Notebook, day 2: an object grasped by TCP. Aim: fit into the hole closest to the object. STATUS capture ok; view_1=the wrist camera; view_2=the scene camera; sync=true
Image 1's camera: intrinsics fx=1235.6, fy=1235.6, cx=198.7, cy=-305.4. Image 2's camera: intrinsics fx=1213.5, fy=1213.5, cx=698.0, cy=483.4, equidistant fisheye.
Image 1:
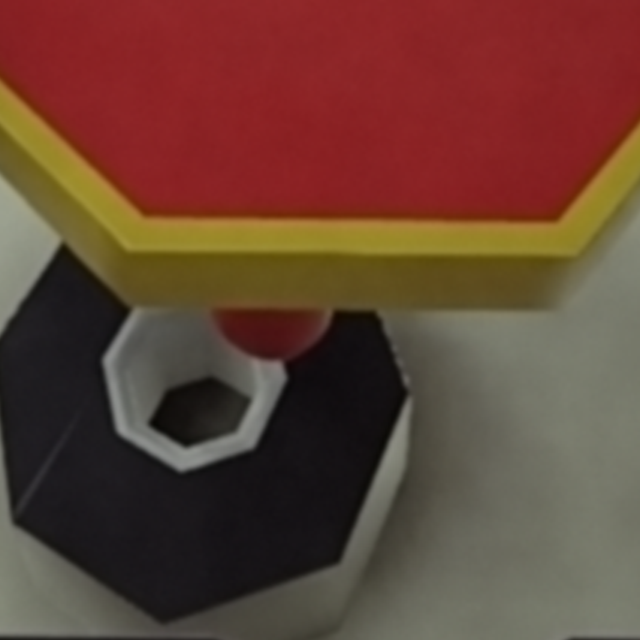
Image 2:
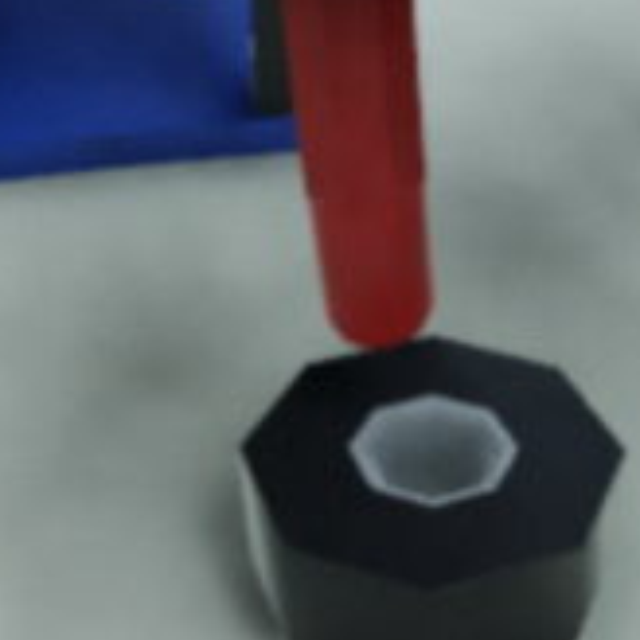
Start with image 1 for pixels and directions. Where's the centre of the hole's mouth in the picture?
(194, 368)

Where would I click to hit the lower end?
(268, 311)

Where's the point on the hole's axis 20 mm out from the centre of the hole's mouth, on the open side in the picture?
(180, 276)

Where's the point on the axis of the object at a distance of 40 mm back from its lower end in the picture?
(294, 49)

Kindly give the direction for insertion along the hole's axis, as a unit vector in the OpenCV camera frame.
[0.06, 0.80, 0.60]

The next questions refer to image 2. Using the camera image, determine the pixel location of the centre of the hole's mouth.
(432, 447)

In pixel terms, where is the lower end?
(381, 323)

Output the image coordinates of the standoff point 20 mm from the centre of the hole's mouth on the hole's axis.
(437, 309)

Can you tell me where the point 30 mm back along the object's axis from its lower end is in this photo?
(355, 86)

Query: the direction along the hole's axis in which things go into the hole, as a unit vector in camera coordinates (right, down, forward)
[-0.16, 0.74, 0.65]

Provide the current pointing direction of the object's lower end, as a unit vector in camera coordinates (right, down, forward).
[-0.05, 0.74, 0.67]

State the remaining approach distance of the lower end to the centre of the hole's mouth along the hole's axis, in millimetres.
14.0 mm

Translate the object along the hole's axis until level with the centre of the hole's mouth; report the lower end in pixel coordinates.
(382, 416)

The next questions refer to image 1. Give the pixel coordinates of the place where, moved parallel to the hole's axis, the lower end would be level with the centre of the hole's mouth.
(271, 374)

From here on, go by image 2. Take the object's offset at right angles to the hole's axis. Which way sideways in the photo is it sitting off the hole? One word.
left

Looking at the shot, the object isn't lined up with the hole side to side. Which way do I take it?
Right

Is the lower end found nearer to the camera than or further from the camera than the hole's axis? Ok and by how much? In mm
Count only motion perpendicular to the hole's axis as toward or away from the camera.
Further, 6.0 mm

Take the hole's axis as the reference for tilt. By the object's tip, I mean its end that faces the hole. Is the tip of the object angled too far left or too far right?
Too far right

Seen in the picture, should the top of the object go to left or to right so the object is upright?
right
